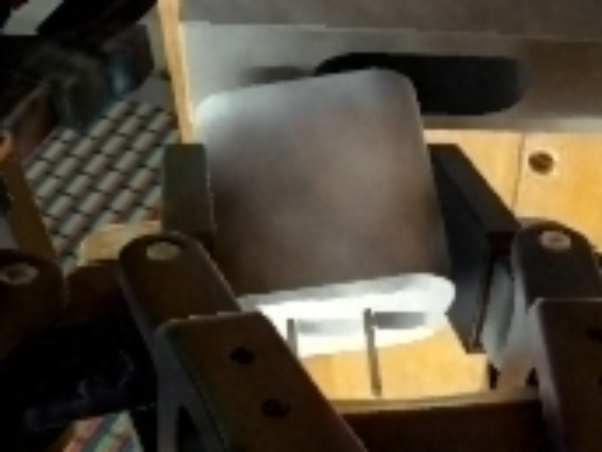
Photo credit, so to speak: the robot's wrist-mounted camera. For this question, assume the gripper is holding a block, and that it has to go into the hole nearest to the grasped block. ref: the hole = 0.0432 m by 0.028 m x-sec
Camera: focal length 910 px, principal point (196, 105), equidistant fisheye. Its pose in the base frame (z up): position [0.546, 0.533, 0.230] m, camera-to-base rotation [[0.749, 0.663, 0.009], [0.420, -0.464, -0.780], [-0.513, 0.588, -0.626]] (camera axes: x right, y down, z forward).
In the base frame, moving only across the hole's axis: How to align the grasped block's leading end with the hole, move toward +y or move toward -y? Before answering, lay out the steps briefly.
Move to the right ≈ 22.5 mm, along [0.72, 0.57, -0.40]
Move away from the viewer ≈ 0.8 mm, along [0.40, -0.81, -0.43]
y: 22.5 × 0.57 + 0.8 × -0.81 = 12.2 mm
So: +y

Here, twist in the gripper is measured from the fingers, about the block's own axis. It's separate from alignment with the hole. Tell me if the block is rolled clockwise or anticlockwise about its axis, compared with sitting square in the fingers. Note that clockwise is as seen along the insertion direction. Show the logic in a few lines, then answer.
Across its leading end, its midline runs from (198, 138) to (415, 107)
Square in the fingers, that would run from (195, 122) to (412, 123)
So it's rolled about 14° anticlockwise
So: anticlockwise

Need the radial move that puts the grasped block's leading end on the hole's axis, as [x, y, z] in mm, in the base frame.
[16.4, 12.2, -9.4]

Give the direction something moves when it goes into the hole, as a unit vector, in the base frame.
[-0.57, 0.15, -0.81]

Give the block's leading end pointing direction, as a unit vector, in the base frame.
[-0.53, -0.14, -0.84]

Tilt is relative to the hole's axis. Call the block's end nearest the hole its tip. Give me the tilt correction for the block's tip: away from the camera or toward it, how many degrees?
Toward the camera, 15°

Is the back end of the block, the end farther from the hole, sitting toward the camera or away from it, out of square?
Toward the camera

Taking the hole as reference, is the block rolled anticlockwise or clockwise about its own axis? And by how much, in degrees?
10 degrees anticlockwise

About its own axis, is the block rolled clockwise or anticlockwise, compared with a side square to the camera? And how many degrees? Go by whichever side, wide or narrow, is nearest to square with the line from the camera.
2 degrees anticlockwise

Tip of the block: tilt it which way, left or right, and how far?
7° to the right

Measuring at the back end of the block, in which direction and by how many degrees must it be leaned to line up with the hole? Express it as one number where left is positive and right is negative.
+7°
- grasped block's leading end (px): (306, 123)
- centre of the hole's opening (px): (422, 86)
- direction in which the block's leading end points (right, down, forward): [-0.03, -0.78, 0.62]
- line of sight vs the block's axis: 53 degrees
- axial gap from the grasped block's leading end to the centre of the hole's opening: 7.3 mm
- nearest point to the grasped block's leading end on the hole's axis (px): (424, 121)
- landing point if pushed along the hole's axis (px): (306, 88)
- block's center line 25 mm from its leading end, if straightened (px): (305, 251)
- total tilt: 16 degrees
